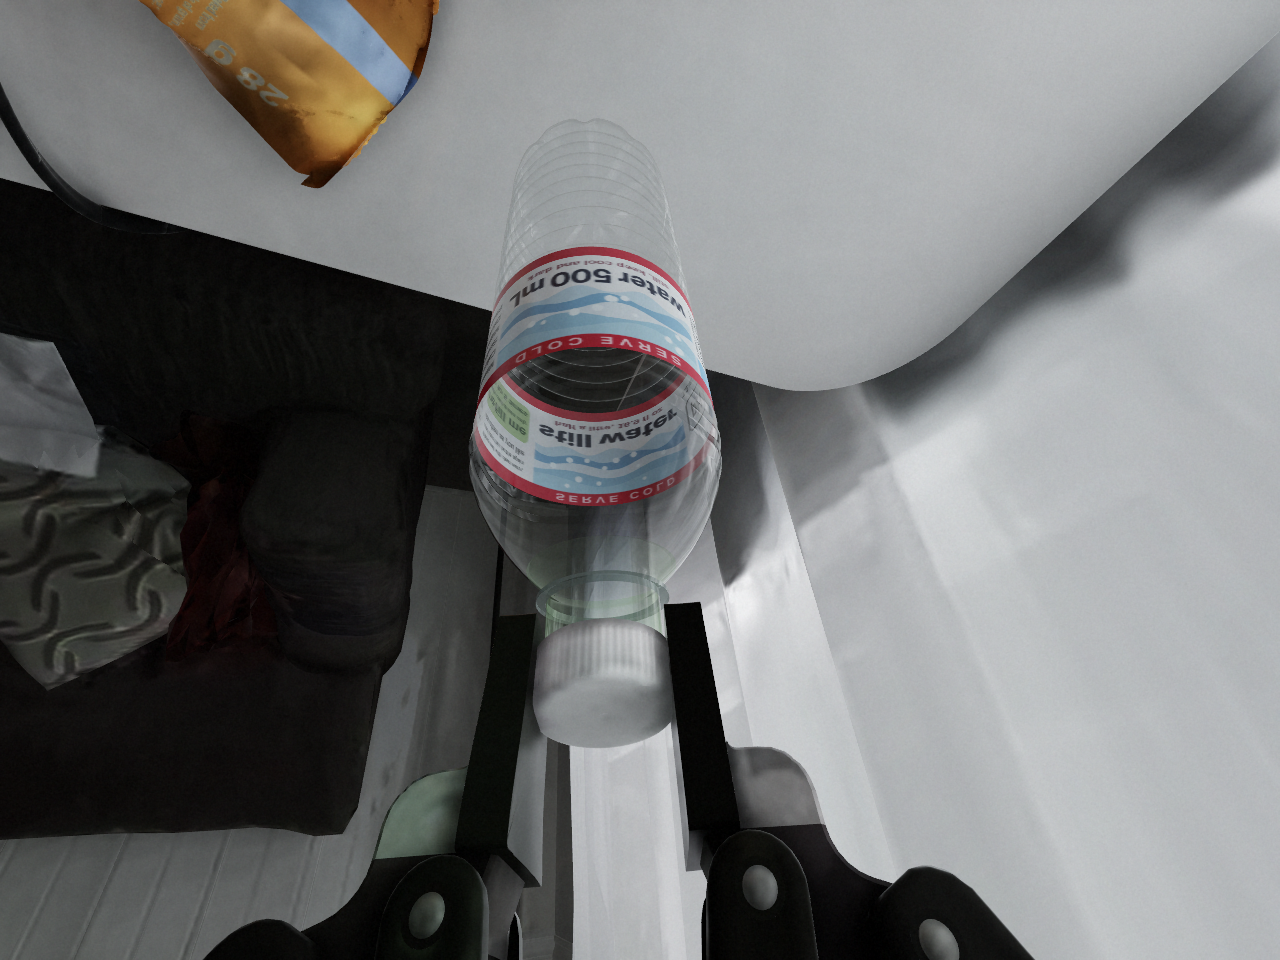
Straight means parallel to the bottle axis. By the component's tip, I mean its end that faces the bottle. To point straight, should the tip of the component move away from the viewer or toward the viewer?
toward
